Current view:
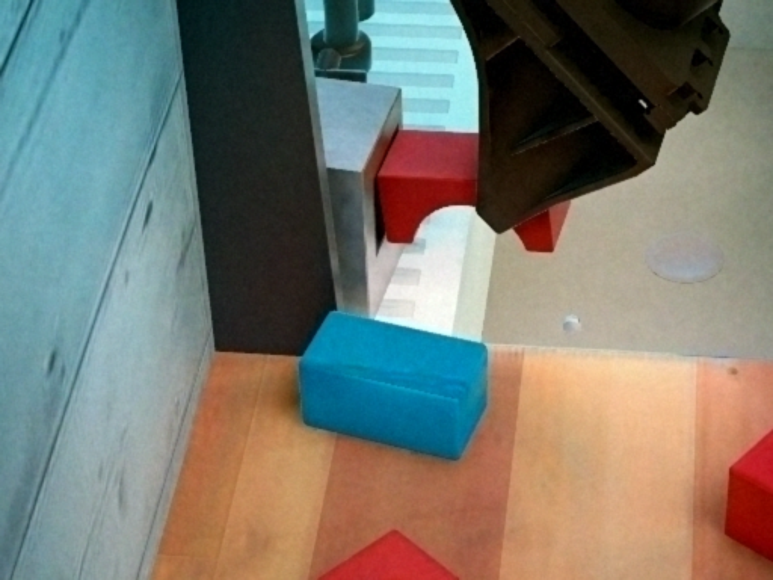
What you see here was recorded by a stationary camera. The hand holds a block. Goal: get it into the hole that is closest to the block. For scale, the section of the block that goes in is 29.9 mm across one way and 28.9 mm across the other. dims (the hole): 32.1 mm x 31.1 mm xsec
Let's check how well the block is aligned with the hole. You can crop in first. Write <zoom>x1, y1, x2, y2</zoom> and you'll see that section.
<zoom>270, 0, 540, 270</zoom>
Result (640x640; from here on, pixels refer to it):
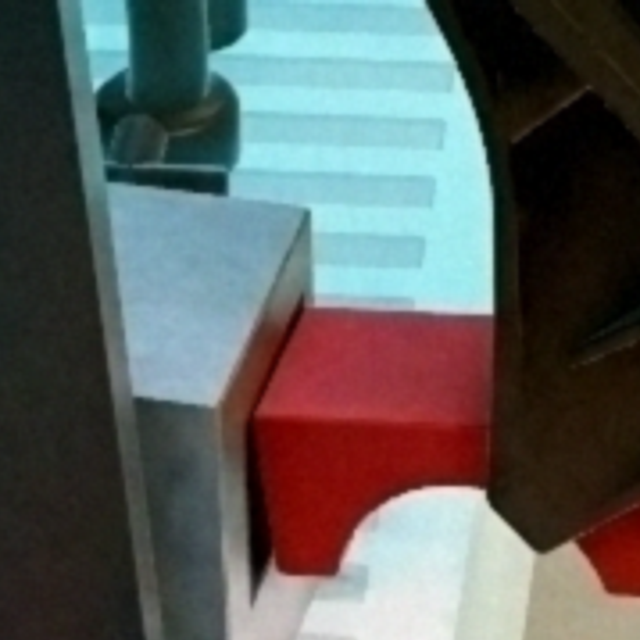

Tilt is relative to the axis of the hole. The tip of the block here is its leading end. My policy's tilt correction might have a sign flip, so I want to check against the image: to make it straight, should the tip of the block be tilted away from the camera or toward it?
The tip should be tilted toward the camera.

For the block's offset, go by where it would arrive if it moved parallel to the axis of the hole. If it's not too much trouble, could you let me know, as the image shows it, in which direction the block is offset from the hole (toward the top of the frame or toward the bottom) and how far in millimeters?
Toward the top of the frame, 1.7 mm

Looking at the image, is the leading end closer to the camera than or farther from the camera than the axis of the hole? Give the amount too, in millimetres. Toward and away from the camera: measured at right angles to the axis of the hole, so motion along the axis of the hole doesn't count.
Unclear from this view: somewhere between 9.0 mm closer and 1.0 mm farther. I'd look again from closer, or from another side.

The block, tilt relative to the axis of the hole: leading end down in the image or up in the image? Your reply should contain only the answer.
down

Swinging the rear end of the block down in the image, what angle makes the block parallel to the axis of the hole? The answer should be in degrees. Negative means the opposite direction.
5
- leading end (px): (290, 439)
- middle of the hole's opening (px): (277, 449)
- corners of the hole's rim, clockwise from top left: (301, 303), (307, 469), (252, 596), (245, 427)
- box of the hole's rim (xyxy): [245, 303, 307, 596]
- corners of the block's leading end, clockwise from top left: (304, 303), (328, 461), (275, 577), (249, 416)
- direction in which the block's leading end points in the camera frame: [-0.95, -0.06, 0.29]
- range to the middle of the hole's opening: 80.0 cm
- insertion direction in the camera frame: [-0.97, -0.14, 0.22]
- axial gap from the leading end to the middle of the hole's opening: 2.0 mm
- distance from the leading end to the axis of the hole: 2.0 mm
